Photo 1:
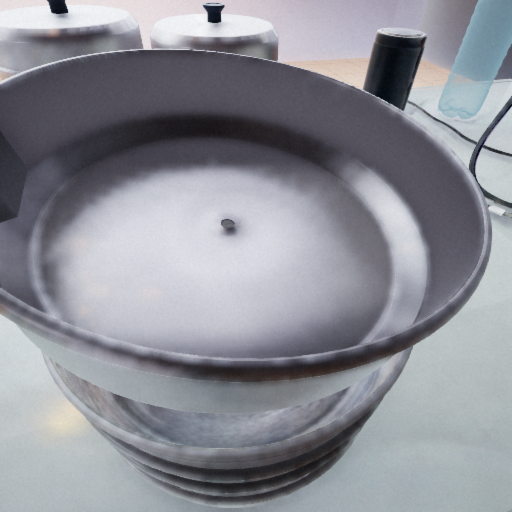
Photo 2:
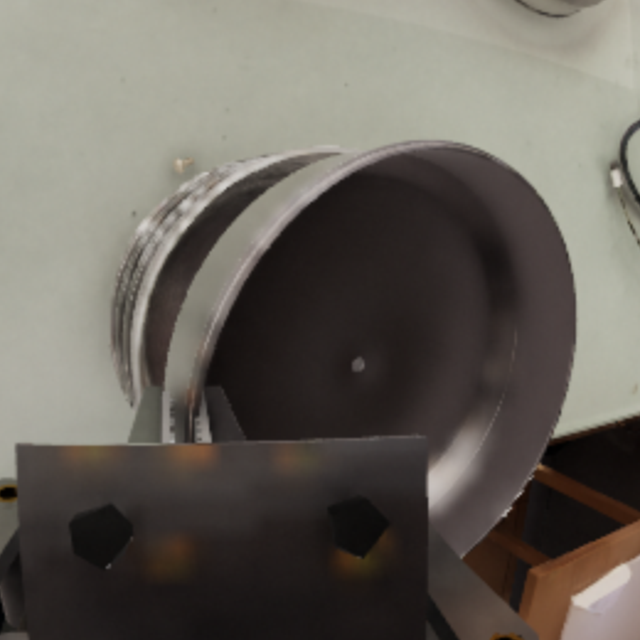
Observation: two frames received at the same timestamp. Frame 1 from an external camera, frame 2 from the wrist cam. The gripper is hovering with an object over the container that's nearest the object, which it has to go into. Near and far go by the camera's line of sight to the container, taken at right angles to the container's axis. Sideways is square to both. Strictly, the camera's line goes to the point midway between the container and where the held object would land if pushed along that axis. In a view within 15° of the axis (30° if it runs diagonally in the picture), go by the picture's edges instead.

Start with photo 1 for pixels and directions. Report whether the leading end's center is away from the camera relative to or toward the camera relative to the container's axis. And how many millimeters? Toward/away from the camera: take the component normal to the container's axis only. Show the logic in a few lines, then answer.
Photo 1: leading end at (227, 226), container at (233, 258)
Photo 2: leading end at (355, 363), container at (336, 352)
Let g be the gap along the axis, d the offset away from photo 1's camera, and s the offset to the right in photo 1
s ≈ -2.2 mm
In photo 1 it looks 12.8 mm out along the axis: 0.71 g + 0.7 d + 0.01 s = 12.8
In photo 2 it looks 0.9 mm across the axis (down is positive): -0.97 d - 0.22 s = 0.9
Solving: g = 18.5 mm, d = -0.4 mm
Answer: Toward, 0.4 mm
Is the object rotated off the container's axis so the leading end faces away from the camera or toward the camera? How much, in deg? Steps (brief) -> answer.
If it were straight, the object would be seen about 51° from end-on
It's seen about 48° from end-on
Its back end leans 51 - 48 = 3° toward the camera, so its leading end points away from the camera
Answer: Away, 3 degrees
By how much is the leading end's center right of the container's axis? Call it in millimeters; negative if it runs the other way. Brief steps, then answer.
Leading end at (227, 226), container at (233, 258)
Gap along the axis ≈ 18.4 mm
Pushed straight in, it lands at (228, 259)
Its miss has a component of 5.0 px left
Scale that way ≈ 2.28 px/mm
Offset = 5.0 / 2.28 = 2.2 mm
Answer: -2.2
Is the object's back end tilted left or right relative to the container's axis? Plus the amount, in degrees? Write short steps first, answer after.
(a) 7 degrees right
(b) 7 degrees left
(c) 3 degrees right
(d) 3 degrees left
Leading end at (227, 226)
30 mm back along its center line: (234, 160)
If it were straight, that would be at (224, 157)
The difference has a component of 10.0 px right
At about 2.97 px/mm, that's 10.0 / 2.97 = 3.4 mm
Its back end leans asin(3.4 / 30) = 7° that way, so its leading end points left
Answer: a
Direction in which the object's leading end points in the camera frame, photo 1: [-0.14, 0.68, 0.72]
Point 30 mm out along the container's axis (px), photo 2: (378, 370)
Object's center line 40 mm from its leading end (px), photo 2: (430, 401)
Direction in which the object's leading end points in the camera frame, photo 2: [-0.49, -0.26, 0.84]
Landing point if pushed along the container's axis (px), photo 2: (331, 352)
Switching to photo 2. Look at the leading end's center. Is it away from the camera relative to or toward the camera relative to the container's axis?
Toward
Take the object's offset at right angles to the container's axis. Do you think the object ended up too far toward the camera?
Yes
